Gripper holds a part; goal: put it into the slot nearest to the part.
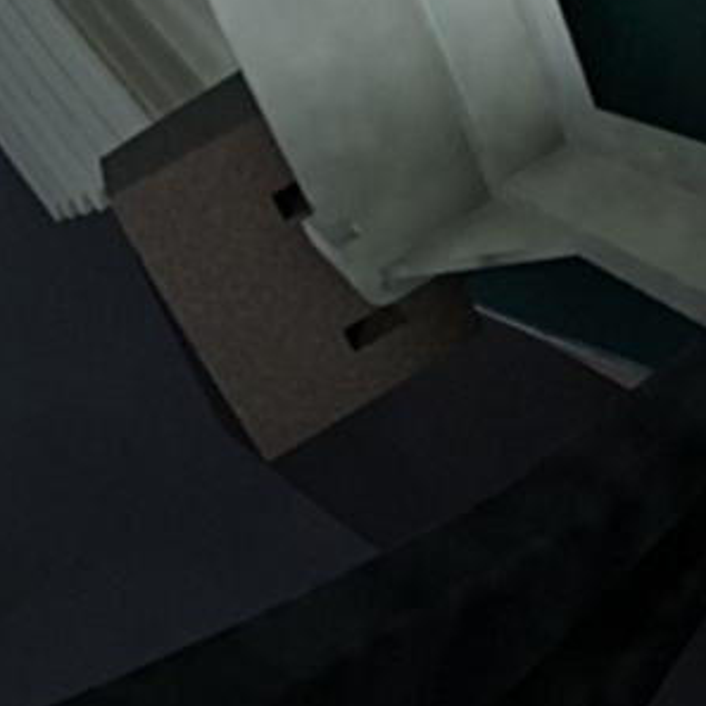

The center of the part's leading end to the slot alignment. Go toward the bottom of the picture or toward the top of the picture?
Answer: up

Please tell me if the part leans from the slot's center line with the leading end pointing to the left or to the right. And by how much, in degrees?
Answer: left, 1°

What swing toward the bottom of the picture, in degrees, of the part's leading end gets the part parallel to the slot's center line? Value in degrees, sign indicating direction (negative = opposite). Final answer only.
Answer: 1
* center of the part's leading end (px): (337, 214)
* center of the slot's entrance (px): (309, 191)
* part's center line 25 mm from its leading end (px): (391, 261)
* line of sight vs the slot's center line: 21°
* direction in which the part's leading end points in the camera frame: [-0.49, -0.25, 0.83]
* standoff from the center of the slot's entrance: 6 mm
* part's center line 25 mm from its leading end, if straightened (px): (386, 260)
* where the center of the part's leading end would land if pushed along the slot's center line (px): (327, 205)
